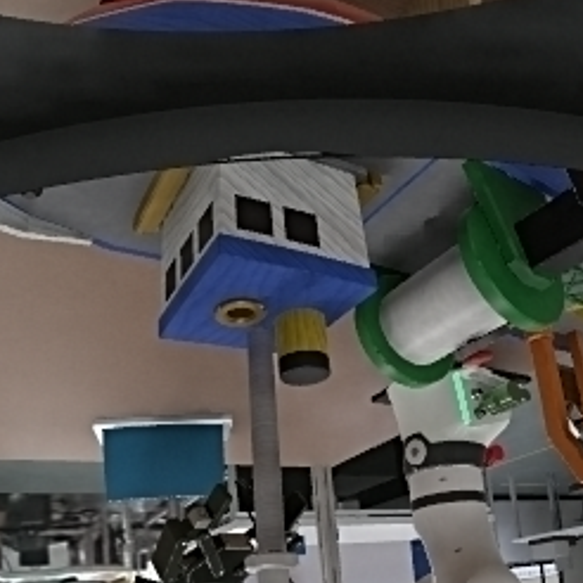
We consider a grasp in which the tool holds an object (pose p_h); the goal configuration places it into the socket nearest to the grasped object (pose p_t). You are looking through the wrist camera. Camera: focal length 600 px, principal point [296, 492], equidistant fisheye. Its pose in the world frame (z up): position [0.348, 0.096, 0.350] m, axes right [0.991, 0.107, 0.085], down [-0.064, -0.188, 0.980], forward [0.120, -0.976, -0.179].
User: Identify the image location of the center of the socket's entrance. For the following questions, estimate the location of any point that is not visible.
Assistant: [240, 315]
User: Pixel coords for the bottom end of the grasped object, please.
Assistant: [259, 329]
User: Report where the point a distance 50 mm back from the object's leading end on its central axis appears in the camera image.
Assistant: [267, 480]
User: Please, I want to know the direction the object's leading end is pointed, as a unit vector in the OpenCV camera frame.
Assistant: [-0.07, -0.96, 0.27]
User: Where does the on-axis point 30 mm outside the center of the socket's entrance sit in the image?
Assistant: [245, 403]
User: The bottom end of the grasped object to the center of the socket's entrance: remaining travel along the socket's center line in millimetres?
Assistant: 5.4 mm
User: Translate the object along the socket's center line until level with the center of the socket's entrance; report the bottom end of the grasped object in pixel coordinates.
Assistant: [258, 314]
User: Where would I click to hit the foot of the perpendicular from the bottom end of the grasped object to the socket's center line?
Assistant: [241, 330]
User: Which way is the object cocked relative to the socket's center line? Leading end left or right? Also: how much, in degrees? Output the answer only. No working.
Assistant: Right, 1 deg
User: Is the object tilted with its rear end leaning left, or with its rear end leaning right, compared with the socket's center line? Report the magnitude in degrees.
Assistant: Left, 1 deg
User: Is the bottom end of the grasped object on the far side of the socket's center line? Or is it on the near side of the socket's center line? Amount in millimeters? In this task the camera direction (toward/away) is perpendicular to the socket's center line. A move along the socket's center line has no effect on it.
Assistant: Far side, 0.3 mm
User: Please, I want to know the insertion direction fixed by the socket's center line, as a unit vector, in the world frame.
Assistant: [0.00, 0.00, -1.00]
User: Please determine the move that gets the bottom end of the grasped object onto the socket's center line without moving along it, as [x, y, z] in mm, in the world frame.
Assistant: [-5.7, -0.1, 0.0]
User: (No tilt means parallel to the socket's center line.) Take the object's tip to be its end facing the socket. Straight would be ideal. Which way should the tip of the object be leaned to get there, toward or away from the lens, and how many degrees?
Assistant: Toward the lens, 5°
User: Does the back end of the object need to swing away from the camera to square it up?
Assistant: Yes
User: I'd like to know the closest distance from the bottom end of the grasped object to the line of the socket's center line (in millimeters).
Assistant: 5.7 mm
